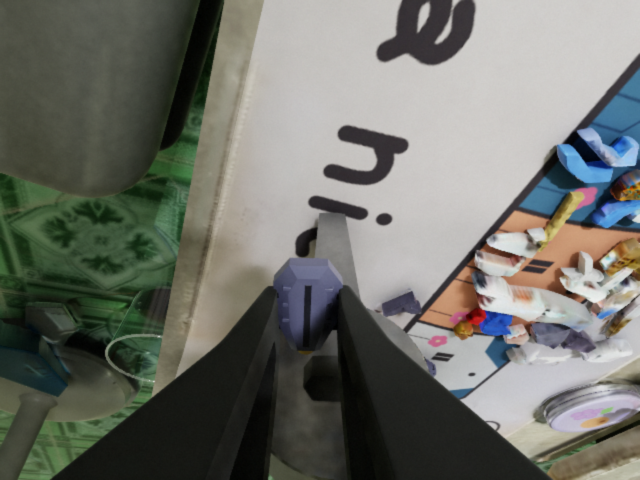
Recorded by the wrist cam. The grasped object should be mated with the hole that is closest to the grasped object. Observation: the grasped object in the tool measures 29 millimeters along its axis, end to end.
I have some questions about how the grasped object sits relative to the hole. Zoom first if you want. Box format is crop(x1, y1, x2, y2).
crop(170, 230, 400, 460)
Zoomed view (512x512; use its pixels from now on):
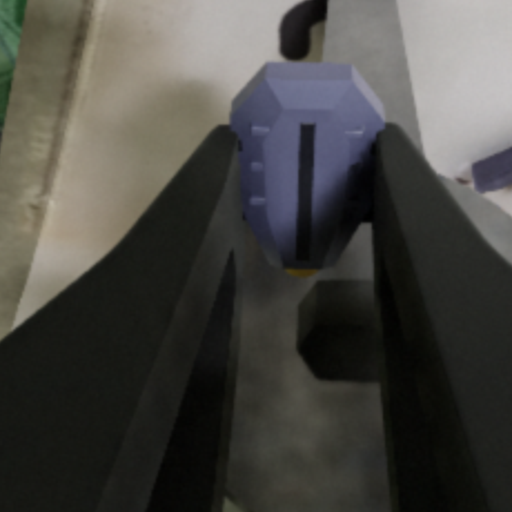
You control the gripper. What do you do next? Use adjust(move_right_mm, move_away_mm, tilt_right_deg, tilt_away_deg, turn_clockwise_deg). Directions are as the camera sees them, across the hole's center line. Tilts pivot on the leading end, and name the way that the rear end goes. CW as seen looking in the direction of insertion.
adjust(10.8, 1.2, 2, -18, 0)
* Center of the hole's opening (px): (376, 328)
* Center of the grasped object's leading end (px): (302, 264)
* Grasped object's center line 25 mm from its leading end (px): (308, 98)
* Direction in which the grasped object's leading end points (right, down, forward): [-0.04, 0.89, 0.45]
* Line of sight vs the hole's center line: 28°
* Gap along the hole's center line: 0.0171 m
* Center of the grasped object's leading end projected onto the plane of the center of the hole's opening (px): (299, 328)
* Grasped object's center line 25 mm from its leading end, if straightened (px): (306, 144)
